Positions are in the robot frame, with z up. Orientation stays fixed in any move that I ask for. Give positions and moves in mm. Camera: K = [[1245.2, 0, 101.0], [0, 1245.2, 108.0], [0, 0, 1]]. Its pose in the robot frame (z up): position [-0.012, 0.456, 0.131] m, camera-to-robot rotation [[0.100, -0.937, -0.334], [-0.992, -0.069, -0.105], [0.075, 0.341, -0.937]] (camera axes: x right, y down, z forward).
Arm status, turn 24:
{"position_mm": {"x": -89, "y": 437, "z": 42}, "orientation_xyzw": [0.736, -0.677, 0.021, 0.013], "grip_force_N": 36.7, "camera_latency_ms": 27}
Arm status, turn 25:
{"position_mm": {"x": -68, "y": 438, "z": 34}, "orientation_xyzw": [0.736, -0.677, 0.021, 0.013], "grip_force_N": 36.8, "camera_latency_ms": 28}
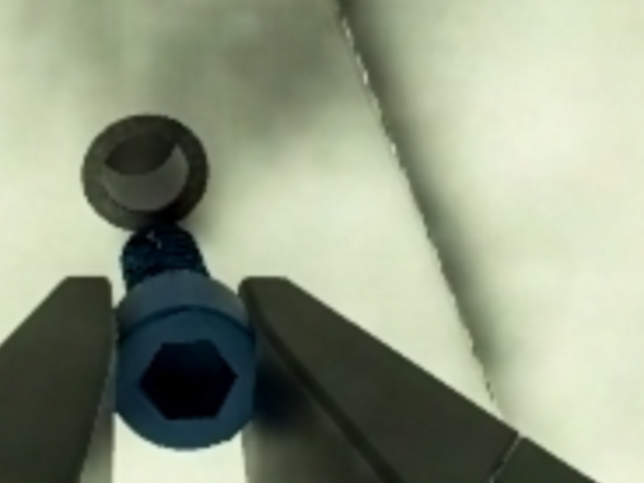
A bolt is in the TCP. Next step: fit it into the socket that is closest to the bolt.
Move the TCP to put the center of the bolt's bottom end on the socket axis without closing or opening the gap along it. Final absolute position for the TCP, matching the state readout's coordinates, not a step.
{"x": -60, "y": 440, "z": 34}

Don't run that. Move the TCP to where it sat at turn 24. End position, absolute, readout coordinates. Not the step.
{"x": -89, "y": 437, "z": 42}

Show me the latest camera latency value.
28 ms
